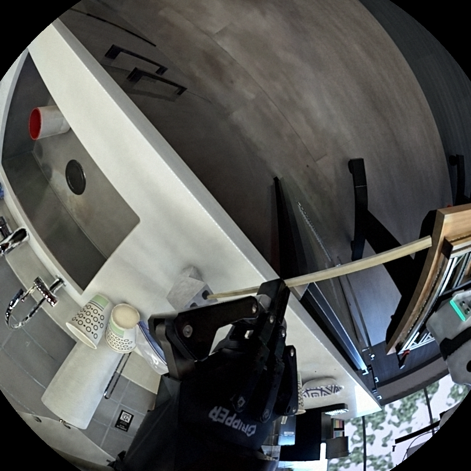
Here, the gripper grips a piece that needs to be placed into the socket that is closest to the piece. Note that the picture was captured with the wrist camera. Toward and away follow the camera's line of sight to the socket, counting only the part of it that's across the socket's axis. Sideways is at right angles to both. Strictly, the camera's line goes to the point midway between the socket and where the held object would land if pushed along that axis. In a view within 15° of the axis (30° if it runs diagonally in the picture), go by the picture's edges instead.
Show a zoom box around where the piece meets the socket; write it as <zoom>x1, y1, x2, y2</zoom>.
<zoom>170, 250, 270, 350</zoom>
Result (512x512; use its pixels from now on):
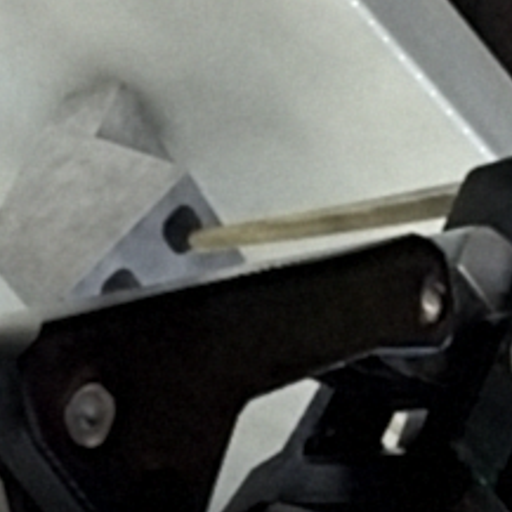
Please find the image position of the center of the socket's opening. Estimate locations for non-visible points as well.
(182,229)
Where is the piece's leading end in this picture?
(197,241)
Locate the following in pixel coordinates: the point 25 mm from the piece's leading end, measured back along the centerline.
(272,231)
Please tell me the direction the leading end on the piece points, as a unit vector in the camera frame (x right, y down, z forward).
[-0.72, 0.31, 0.62]
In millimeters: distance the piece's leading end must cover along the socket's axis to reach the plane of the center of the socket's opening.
2.4 mm
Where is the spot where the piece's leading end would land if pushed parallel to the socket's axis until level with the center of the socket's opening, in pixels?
(191,238)
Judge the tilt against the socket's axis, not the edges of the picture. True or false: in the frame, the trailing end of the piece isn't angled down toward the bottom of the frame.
True
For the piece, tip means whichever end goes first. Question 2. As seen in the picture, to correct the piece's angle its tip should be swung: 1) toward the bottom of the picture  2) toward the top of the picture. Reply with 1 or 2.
2
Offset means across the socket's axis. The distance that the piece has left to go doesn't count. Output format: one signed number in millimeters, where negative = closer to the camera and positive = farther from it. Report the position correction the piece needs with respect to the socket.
-3.3
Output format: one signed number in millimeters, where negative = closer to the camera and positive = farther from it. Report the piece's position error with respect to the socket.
3.3
